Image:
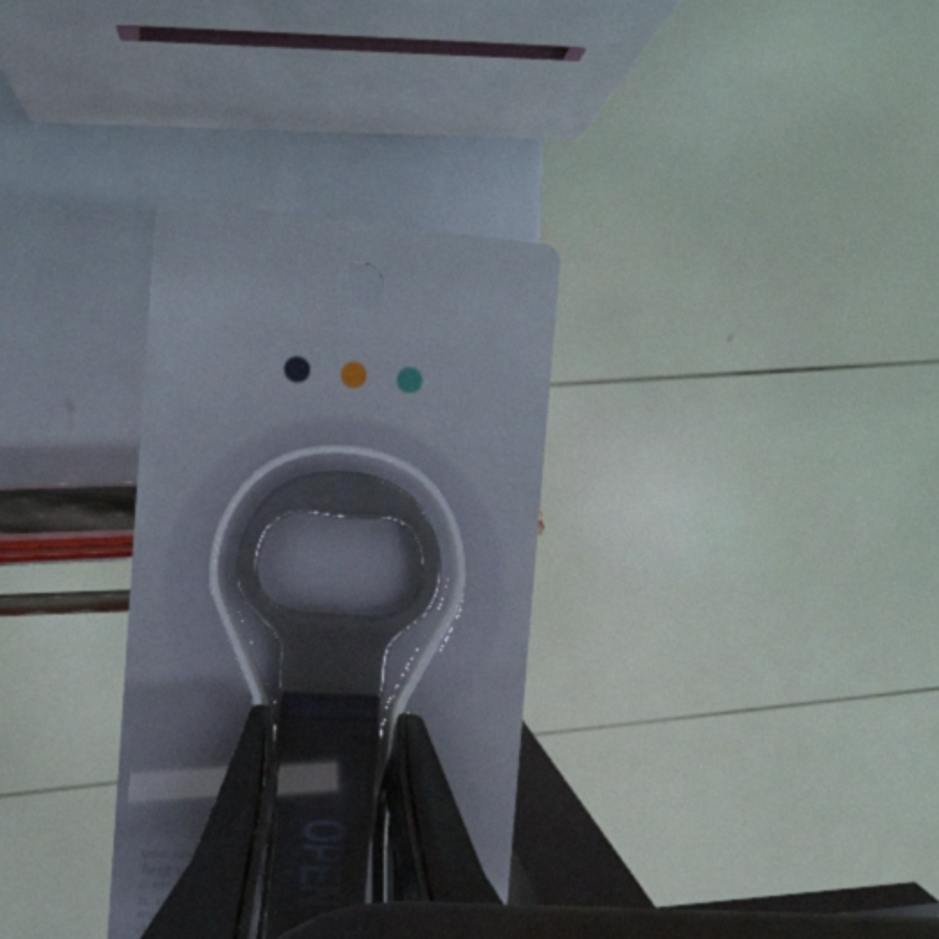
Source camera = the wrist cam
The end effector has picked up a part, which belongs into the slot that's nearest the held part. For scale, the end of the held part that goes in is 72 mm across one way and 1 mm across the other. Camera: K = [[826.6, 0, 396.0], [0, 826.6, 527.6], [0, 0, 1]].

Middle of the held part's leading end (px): [365, 223]
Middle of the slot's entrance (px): [359, 43]
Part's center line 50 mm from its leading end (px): [344, 504]
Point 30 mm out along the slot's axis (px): [365, 214]
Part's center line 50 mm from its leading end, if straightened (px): [374, 505]
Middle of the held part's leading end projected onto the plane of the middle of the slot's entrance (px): [359, 52]
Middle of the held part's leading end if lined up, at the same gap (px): [365, 218]
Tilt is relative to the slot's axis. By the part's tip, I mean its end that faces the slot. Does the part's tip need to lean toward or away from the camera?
It needs to lean away from the camera.
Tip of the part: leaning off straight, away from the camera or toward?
Toward
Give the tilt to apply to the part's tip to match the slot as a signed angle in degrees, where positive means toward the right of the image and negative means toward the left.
-6°
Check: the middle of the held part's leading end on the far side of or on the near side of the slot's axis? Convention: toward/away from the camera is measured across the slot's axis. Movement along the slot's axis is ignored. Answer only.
Far side
